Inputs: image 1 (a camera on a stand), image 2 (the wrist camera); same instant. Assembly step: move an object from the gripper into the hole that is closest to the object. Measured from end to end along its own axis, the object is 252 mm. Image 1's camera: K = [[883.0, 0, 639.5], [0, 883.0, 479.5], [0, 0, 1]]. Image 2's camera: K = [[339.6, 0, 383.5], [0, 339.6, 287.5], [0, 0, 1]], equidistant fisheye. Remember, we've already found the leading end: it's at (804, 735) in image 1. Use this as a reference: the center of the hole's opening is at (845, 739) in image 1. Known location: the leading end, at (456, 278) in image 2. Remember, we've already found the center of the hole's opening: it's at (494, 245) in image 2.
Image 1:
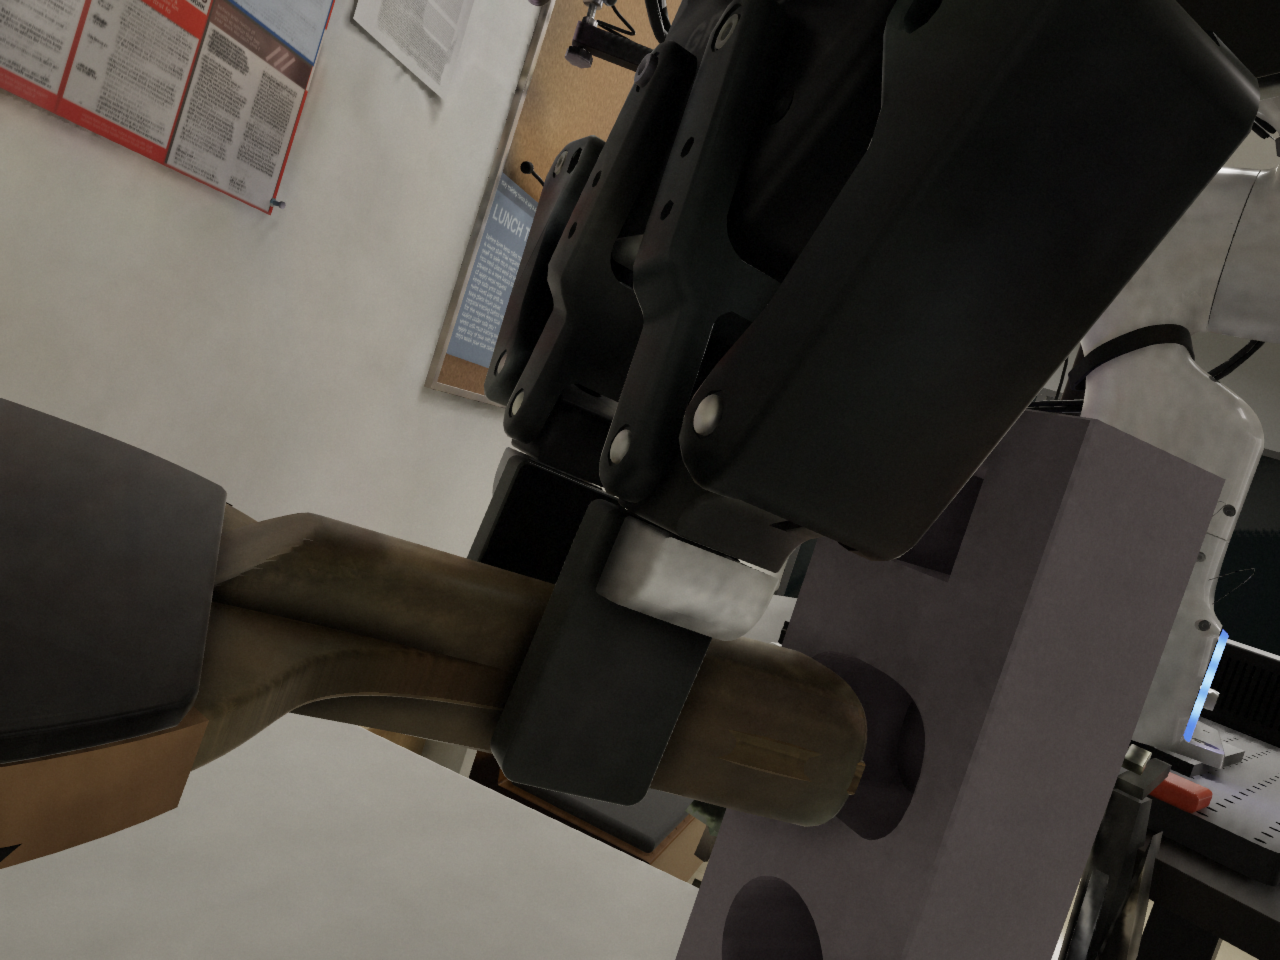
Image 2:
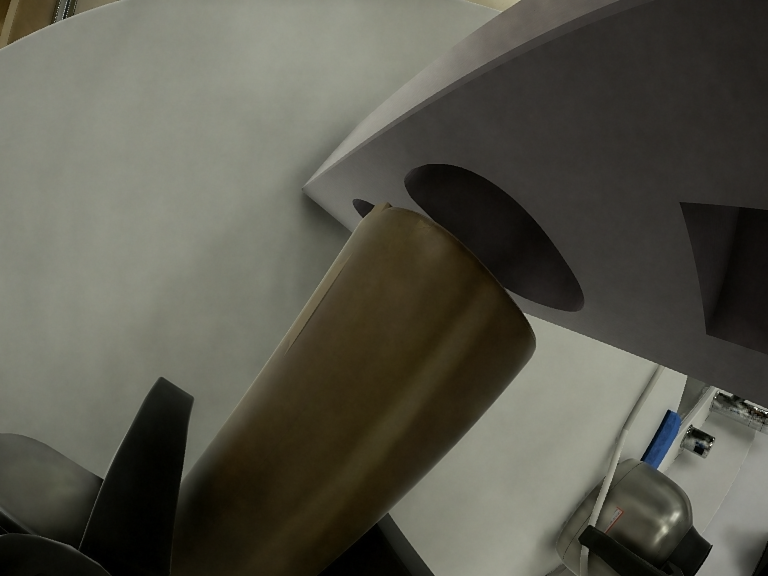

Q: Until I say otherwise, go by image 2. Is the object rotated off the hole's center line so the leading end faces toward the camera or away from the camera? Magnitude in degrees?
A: away, 4°
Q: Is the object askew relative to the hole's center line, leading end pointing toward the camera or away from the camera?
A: away
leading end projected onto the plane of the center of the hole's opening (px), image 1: (838, 740)
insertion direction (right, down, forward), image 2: [0.60, -0.79, 0.07]
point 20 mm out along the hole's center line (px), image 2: (421, 346)
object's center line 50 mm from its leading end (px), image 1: (552, 674)
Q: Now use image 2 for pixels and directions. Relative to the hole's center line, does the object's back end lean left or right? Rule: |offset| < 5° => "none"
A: none
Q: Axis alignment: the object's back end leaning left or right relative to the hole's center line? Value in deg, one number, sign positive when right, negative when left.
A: -1
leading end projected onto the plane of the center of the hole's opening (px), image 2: (485, 238)
